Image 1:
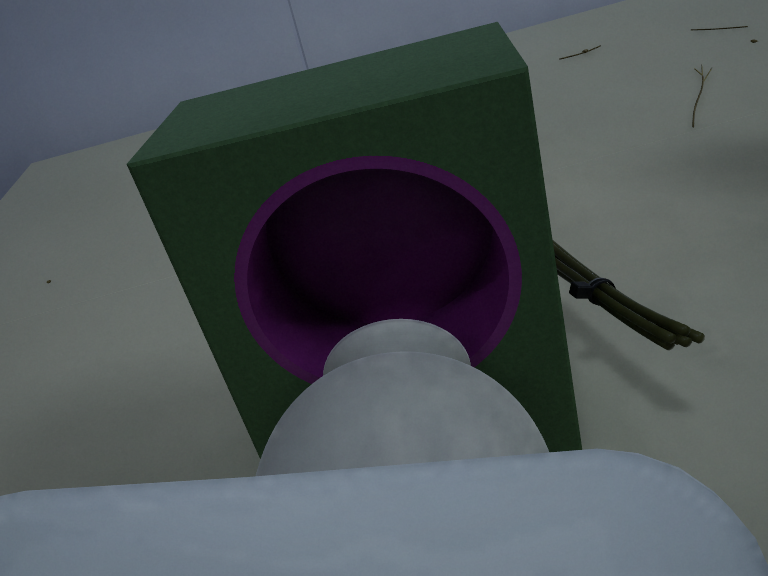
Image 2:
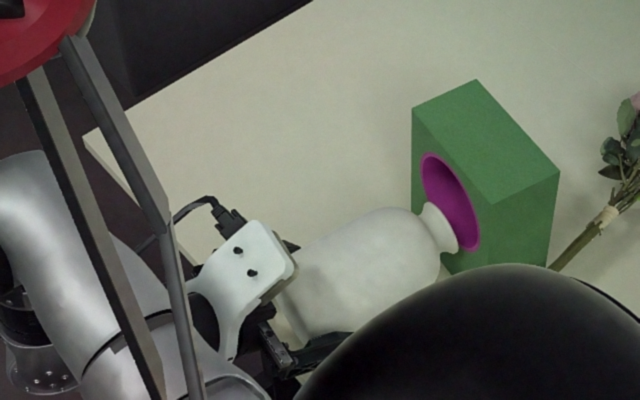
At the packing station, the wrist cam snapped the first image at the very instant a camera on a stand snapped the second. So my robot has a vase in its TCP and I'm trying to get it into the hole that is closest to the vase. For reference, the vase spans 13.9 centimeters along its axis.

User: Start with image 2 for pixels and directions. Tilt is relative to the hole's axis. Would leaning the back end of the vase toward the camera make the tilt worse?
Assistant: No

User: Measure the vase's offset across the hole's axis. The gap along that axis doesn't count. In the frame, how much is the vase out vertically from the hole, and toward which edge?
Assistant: 14.6 mm, toward the bottom edge

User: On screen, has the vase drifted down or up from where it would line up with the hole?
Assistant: Down

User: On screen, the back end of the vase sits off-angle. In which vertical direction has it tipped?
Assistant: Down

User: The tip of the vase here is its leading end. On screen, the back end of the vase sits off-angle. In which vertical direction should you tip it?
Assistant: Up

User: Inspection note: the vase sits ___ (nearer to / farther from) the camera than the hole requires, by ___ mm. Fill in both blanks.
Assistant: Farther from, 24.8 mm

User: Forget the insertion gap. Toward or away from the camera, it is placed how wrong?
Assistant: Too far away from the camera

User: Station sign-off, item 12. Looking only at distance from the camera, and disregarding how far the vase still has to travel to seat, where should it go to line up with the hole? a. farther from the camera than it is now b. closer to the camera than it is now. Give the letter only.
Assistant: b
